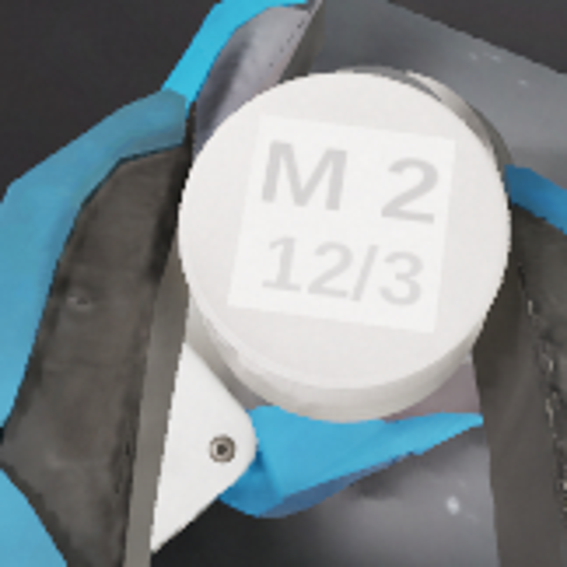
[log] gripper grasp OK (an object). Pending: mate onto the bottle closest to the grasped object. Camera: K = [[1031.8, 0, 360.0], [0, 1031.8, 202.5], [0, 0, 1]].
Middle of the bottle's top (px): (363, 162)
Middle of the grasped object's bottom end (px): (344, 275)
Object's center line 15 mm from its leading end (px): (344, 247)
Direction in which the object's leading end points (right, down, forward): [-0.02, 0.31, 0.95]
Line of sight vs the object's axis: 14.0°
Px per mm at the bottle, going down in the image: 5.6
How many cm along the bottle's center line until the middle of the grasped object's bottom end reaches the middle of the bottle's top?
Unclear when looking along the axis: probably 2.80 to 4.80 cm. A look from the side would settle it.
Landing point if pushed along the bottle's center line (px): (378, 279)
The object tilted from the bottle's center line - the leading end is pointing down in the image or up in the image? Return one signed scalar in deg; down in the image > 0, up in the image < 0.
12.7
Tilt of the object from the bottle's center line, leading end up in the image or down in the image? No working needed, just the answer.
Down
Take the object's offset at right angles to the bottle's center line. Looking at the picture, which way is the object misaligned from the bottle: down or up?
Down
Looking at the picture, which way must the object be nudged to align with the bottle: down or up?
Up
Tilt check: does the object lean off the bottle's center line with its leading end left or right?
Left
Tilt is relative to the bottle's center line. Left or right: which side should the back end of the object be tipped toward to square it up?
Left
